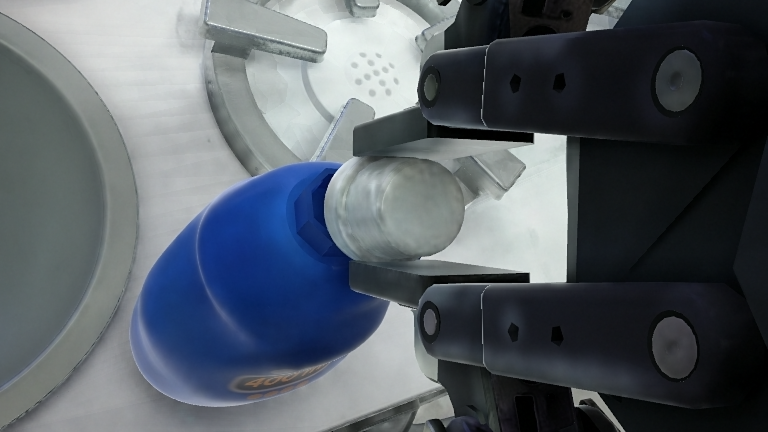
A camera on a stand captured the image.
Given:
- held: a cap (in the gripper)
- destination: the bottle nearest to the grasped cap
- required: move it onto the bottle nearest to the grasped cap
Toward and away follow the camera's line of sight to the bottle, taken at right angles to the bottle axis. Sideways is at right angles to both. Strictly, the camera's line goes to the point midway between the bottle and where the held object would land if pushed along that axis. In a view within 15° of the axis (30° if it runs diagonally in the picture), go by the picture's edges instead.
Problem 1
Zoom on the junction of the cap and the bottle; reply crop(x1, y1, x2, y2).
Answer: crop(290, 90, 540, 340)
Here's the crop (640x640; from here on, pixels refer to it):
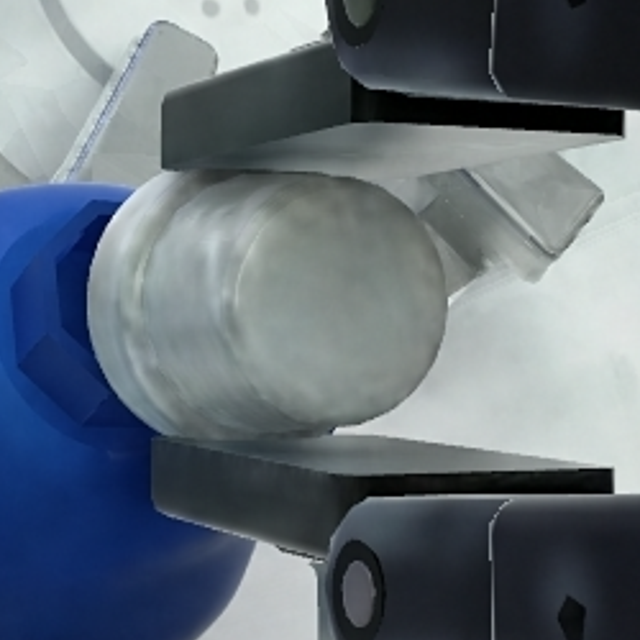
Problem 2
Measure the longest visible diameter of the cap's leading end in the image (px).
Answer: 289
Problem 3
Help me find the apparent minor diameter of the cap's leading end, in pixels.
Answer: 264
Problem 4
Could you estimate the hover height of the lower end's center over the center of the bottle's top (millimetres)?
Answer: 6.3
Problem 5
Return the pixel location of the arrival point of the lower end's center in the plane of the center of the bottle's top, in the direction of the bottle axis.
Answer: [193, 331]
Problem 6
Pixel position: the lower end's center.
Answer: [220, 303]
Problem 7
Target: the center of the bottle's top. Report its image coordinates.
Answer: [141, 297]
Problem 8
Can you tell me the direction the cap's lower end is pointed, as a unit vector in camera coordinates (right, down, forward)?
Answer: [-0.41, 0.01, 0.91]
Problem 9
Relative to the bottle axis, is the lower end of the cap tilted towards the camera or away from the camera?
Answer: away
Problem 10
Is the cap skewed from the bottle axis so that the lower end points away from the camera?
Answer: yes
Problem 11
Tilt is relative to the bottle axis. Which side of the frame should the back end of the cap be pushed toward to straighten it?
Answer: Left
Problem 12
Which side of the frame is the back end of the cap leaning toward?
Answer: Right
